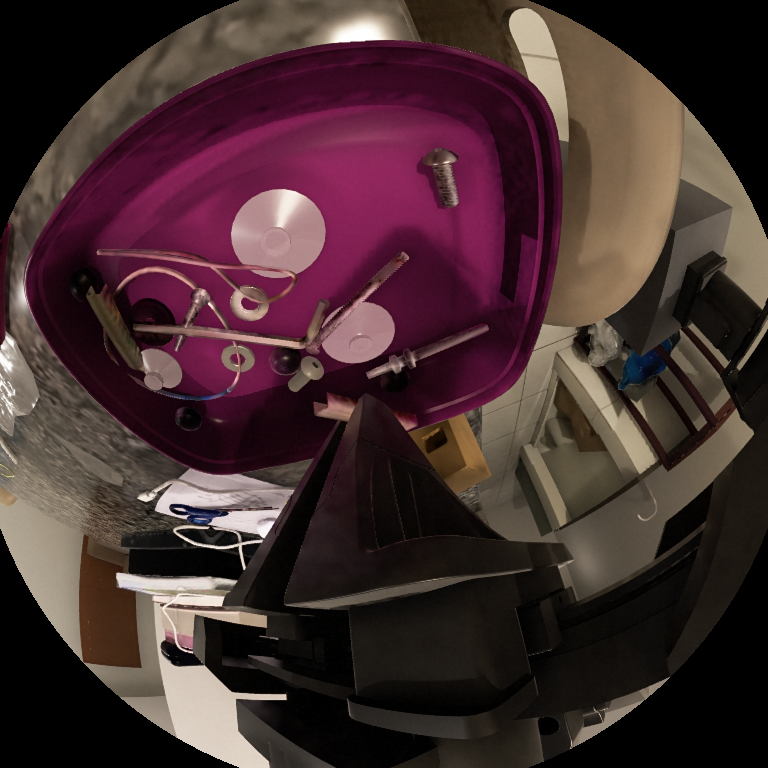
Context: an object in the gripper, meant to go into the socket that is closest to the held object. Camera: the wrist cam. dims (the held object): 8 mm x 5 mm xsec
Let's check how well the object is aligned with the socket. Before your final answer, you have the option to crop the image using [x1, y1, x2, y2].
[380, 370, 480, 470]
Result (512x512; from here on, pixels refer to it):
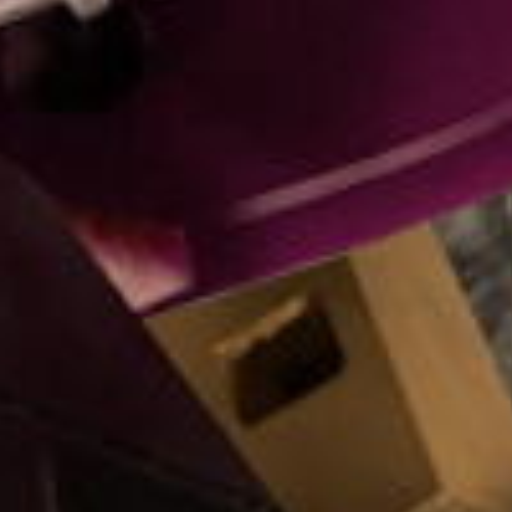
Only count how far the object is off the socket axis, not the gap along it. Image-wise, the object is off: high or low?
High
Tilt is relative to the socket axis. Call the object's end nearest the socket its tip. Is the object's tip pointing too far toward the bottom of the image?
No
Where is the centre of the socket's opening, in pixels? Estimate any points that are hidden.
[279, 358]
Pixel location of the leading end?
[153, 274]
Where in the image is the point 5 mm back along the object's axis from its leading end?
[115, 267]
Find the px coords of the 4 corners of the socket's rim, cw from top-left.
[213, 349], [316, 284], [349, 368], [241, 433]
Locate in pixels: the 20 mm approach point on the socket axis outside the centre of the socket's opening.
[156, 300]
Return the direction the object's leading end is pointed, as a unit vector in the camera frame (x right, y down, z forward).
[0.68, 0.23, 0.70]
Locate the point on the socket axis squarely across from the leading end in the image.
[143, 294]
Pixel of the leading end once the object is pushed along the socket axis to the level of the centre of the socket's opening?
[287, 341]
